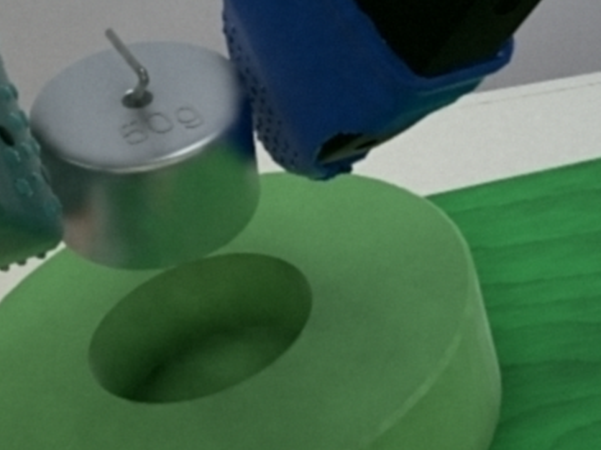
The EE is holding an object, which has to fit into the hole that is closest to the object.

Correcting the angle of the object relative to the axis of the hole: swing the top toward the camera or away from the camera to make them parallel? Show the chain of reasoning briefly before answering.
If it were straight, the object would be seen about 61° from end-on
It's seen about 52° from end-on
Its top leans 61 - 52 = 9° toward the camera, so its bottom points away from the camera
=> Away
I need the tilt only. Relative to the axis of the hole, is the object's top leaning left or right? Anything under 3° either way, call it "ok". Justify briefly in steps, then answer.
Bottom at x=156, y=204
20 mm back along its center line: x=129, y=58
If it were straight, that would be at x=97, y=53
The difference has a component of 28.3 px right
At about 9.26 px/mm, that's 28.3 / 9.26 = 3.1 mm
Its top leans asin(3.1 / 20) = 9° that way, so its bottom points left
=> Right
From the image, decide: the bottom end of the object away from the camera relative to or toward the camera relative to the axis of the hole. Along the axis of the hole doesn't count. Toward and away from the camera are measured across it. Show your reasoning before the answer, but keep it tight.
Bottom at x=156, y=204, hole at x=198, y=324
Gap along the axis ≈ 16.9 mm
Pushed straight in, it lands at x=200, y=316
Its miss has a component of 6.7 px away from the camera
Scale that way ≈ 4.52 px/mm
Offset = 6.7 / 4.52 = 1.5 mm
=> Away
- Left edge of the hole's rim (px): x=89, y=367
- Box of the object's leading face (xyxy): [53, 141, 261, 274]
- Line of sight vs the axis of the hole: 56°
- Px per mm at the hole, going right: 8.1
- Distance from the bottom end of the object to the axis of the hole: 1.6 mm
